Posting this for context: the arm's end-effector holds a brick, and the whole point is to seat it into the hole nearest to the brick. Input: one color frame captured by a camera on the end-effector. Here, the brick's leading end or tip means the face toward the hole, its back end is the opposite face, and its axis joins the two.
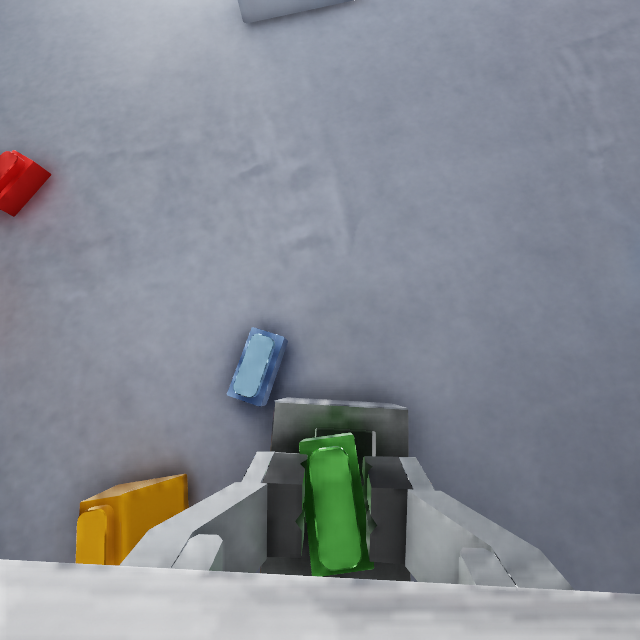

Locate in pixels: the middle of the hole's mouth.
[343, 487]

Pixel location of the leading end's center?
[334, 492]

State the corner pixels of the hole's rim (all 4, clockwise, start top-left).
[315, 427], [375, 431], [374, 554], [308, 548]

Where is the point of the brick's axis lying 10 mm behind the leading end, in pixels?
[334, 501]

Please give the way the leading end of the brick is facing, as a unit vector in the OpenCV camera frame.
[0.04, 0.33, 0.94]

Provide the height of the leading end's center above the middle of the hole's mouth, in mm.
9 mm

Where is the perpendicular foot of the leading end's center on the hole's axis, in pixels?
[344, 497]

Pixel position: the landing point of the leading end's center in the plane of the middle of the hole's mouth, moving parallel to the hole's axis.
[334, 482]

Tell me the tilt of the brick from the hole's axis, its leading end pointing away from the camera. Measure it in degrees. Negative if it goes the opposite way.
6

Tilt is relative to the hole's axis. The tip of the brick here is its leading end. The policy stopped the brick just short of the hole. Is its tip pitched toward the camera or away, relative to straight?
Its tip is pitched away from the camera.

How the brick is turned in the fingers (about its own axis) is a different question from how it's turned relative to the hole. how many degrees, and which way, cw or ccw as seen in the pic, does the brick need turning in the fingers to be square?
9° cw

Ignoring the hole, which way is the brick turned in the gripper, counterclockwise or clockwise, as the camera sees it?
It's turned counterclockwise in the gripper.

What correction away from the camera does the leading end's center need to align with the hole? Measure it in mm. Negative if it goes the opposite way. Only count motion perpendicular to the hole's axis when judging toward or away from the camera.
2

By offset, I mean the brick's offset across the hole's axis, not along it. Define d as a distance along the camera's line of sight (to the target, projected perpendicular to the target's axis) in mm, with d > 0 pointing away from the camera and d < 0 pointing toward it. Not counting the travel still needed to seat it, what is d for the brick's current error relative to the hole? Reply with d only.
-2

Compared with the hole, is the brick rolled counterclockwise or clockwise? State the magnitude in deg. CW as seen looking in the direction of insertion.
counterclockwise, 11°

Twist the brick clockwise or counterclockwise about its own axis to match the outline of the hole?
clockwise
